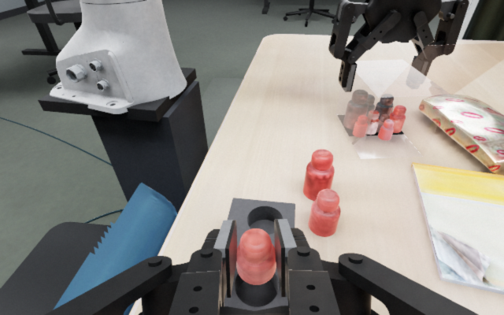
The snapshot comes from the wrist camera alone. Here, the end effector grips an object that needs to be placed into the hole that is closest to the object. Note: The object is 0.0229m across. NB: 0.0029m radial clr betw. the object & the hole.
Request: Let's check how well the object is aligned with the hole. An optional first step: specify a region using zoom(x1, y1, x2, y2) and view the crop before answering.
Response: zoom(190, 175, 330, 315)
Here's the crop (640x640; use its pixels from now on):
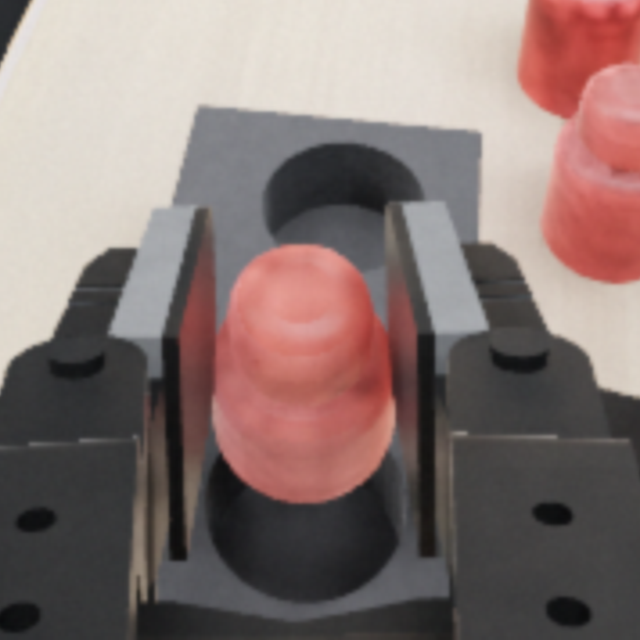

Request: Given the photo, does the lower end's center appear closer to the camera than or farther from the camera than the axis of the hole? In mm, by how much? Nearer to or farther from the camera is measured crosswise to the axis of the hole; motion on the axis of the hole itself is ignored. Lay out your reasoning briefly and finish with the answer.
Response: Lower end at [303, 413], hole at [305, 498]
Gap along the axis ≈ 27.4 mm
Pushed straight in, it lands at [304, 519]
Its miss has a component of 21.0 px closer to the camera
Scale that way ≈ 6.95 px/mm
Offset = 21.0 / 6.95 = 3.0 mm
Answer: closer, 3.0 mm

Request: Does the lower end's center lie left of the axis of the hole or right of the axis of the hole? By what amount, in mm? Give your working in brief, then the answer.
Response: Lower end at [303, 413], hole at [305, 498]
Gap along the axis ≈ 27.4 mm
Pushed straight in, it lands at [304, 519]
Its miss has a component of 1.0 px left
Scale that way ≈ 7.08 px/mm
Offset = 1.0 / 7.08 = 0.1 mm
Answer: left, 0.1 mm

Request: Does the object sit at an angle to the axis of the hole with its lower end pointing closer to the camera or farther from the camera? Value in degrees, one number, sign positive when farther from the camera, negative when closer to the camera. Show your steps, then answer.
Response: If it were straight, the object would be seen about 31° from end-on
It's seen about 25° from end-on
Its back end leans 31 - 25 = 6° closer to the camera, so its lower end points farther from the camera
Answer: 6

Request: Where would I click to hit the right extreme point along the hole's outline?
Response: [406, 498]

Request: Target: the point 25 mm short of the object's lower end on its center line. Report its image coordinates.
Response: [300, 312]

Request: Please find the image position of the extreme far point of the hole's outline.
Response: [304, 406]

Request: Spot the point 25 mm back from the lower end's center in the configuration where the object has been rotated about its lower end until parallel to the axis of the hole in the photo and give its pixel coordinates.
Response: [302, 294]

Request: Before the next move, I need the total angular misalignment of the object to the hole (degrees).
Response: 5°
